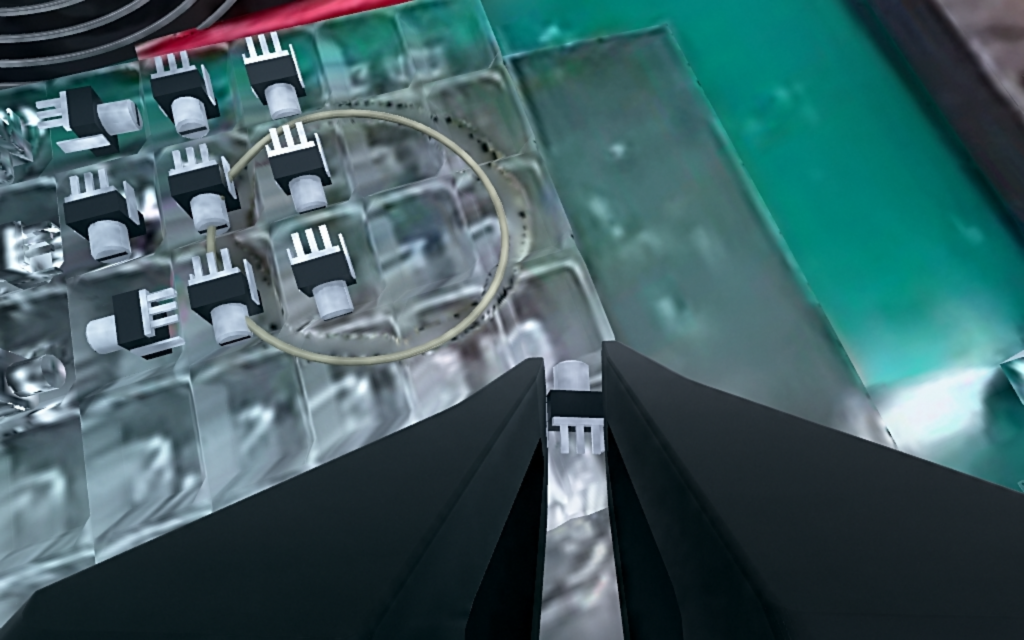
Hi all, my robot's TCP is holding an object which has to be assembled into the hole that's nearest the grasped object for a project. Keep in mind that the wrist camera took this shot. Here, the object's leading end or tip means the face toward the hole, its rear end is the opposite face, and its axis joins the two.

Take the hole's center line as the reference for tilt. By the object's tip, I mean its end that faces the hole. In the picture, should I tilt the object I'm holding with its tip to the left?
No
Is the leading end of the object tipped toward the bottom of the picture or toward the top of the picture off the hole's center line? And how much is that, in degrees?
down, 5 degrees
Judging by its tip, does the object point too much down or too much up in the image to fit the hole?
down
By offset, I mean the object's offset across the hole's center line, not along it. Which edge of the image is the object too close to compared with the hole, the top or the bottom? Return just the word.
top
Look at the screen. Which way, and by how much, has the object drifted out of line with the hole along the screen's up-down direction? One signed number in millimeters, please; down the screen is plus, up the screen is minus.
-2.2 mm
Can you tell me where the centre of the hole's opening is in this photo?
[595, 432]
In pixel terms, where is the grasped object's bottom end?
[567, 419]
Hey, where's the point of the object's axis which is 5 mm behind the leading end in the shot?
[573, 411]
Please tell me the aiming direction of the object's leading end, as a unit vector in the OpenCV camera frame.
[-0.13, 0.41, 0.90]
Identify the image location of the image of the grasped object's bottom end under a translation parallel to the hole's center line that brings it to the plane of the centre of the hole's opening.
[565, 420]
